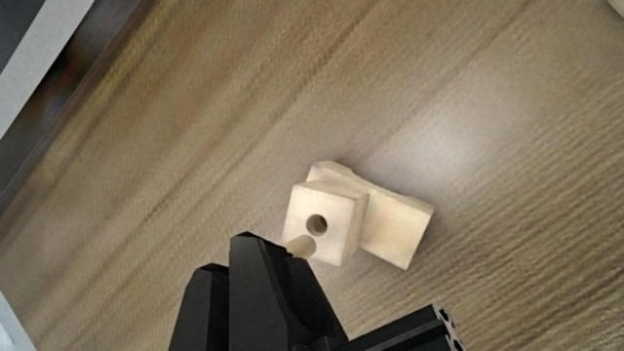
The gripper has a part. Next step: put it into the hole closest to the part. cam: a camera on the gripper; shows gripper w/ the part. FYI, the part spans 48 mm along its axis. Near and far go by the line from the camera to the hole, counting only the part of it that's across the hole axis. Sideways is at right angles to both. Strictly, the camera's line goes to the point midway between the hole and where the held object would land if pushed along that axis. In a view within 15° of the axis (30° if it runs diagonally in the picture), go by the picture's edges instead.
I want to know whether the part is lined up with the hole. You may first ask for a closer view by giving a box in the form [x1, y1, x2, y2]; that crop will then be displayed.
[260, 190, 360, 290]
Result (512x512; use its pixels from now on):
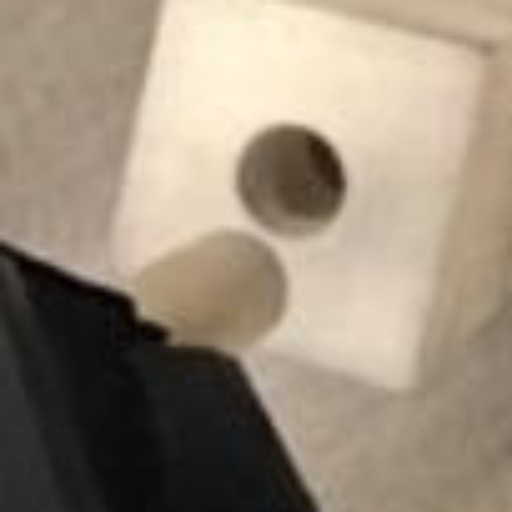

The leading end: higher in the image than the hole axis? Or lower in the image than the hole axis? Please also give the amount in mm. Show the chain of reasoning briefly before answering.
Leading end at (234, 285), hole at (289, 181)
Gap along the axis ≈ 15.0 mm
Pushed straight in, it lands at (299, 245)
Its miss has a component of 60.3 px toward the bottom of the picture
Scale that way ≈ 12.0 px/mm
Offset = 60.3 / 12.0 = 5.0 mm
Answer: lower, 5.0 mm
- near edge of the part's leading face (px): (282, 258)
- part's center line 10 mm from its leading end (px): (183, 317)
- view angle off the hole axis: 23 degrees
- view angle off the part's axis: 26 degrees
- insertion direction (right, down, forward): [0.35, -0.07, 0.93]
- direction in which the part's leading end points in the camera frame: [0.36, -0.07, 0.93]
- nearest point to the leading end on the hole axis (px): (223, 216)
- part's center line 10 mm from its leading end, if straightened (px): (184, 316)
